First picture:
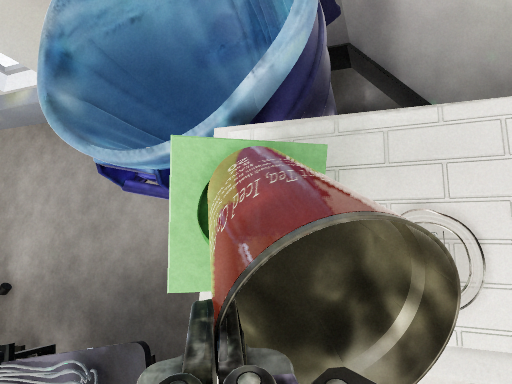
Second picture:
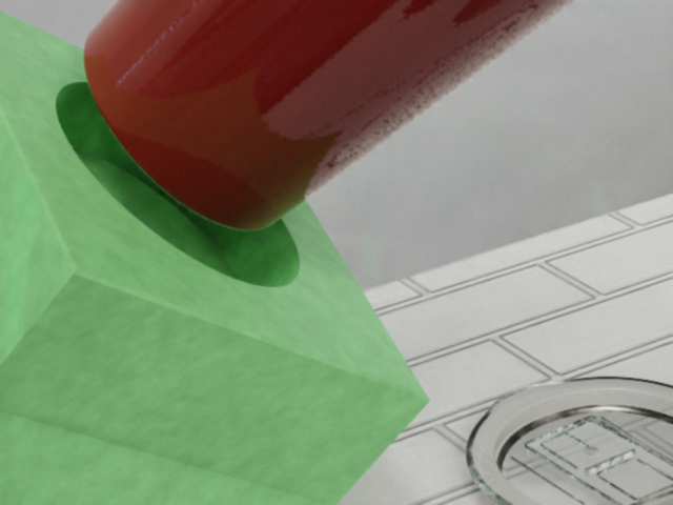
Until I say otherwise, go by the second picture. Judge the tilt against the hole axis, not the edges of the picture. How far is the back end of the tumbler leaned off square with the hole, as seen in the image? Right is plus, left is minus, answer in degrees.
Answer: 8°

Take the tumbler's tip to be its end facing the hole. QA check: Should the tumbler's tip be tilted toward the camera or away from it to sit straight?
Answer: The tip should be tilted 8° toward the camera.

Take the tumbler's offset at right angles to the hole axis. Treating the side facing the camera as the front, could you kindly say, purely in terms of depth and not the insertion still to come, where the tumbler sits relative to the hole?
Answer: Behind it

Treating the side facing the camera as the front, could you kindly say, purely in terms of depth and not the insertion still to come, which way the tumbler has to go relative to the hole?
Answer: Toward the front

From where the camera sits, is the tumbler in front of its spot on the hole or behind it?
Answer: behind

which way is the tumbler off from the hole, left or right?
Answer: left
